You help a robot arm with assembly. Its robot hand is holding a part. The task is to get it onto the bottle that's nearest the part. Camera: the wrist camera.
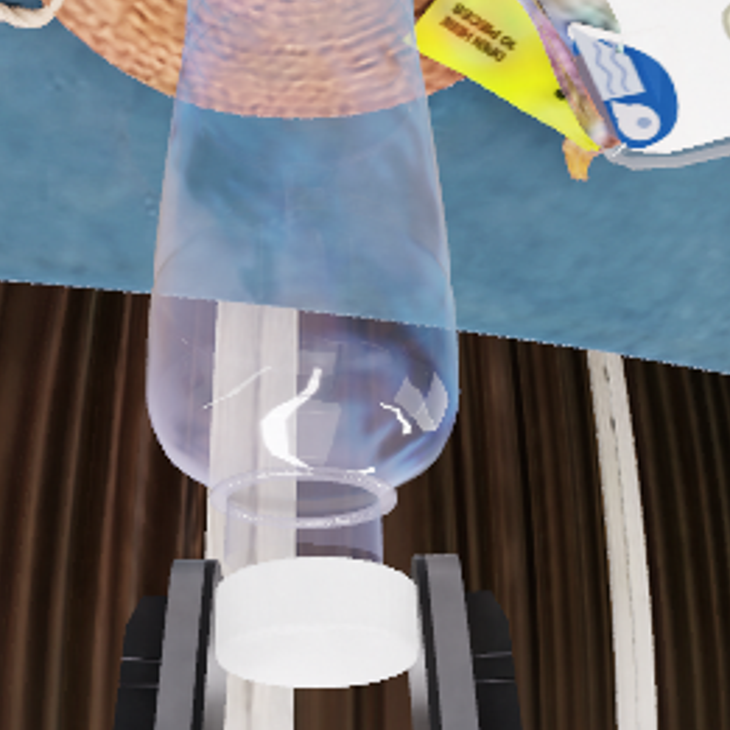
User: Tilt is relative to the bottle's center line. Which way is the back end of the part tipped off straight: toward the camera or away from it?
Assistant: The back end is tipped toward the camera.
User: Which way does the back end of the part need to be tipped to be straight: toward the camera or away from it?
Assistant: The back end needs to be tipped away from the camera.
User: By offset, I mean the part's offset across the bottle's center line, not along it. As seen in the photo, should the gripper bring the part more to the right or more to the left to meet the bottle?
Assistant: It should bring it more to the left.
